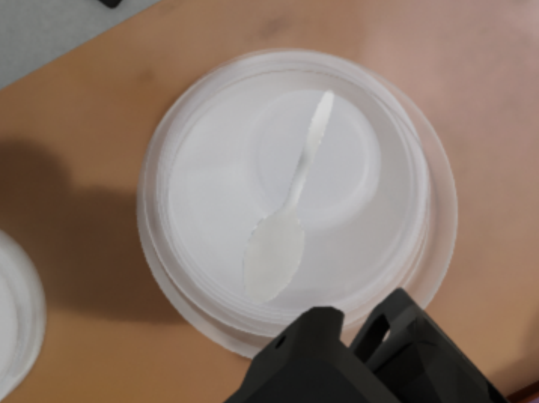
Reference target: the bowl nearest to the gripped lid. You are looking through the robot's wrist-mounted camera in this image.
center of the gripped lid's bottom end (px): [296, 206]
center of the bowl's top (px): [284, 192]
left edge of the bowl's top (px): [141, 191]
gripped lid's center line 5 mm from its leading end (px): [294, 212]
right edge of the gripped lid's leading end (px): [455, 210]
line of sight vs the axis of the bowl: 18°
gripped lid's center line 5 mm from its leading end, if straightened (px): [294, 210]
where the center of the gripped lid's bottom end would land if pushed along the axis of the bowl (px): [301, 199]

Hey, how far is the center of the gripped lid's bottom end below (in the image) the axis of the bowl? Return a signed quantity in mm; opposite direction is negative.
2.9

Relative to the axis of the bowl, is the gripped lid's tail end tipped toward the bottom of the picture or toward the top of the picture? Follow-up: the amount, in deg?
6° down

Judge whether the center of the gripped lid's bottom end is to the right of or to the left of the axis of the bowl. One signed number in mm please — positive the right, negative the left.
6.7

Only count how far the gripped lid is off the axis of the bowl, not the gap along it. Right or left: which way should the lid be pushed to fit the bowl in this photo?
It should be pushed to the left.

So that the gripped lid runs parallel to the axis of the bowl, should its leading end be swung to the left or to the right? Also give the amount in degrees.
2° left
